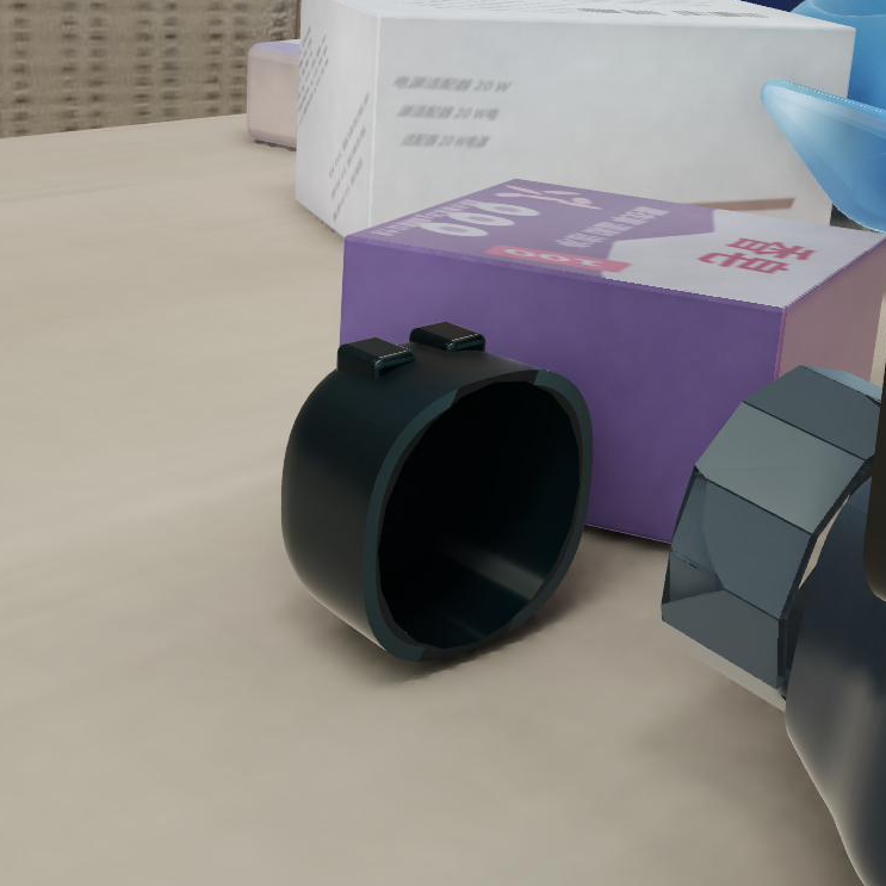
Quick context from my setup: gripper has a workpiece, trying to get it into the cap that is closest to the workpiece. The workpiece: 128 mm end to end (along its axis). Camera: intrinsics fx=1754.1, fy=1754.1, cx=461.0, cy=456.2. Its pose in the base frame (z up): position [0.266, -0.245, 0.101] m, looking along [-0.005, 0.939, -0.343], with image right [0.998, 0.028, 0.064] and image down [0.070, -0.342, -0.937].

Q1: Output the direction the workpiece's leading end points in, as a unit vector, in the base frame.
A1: [-0.69, 0.72, 0.10]

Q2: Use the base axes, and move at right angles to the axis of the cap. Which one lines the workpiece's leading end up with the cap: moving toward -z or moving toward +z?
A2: -z

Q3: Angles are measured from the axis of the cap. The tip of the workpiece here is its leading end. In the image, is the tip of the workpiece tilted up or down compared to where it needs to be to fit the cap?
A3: up

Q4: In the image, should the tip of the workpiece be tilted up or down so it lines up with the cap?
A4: down

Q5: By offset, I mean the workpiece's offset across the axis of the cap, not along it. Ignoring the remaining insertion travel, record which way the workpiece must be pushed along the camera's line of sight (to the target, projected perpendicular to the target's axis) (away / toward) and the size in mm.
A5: Toward, 1.4 mm

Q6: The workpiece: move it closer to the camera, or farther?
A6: Closer

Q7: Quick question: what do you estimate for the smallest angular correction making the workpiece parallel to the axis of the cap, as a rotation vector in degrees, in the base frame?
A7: [-3, -3, 2]

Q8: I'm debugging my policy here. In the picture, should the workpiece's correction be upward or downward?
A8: Downward
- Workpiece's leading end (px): [766, 512]
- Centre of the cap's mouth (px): [484, 516]
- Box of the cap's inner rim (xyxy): [378, 381, 579, 646]
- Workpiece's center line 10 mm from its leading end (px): [838, 550]
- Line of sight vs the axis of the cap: 51°
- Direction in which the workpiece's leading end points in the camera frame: [-0.66, -0.38, 0.64]
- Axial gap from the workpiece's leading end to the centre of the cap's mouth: 35.5 mm
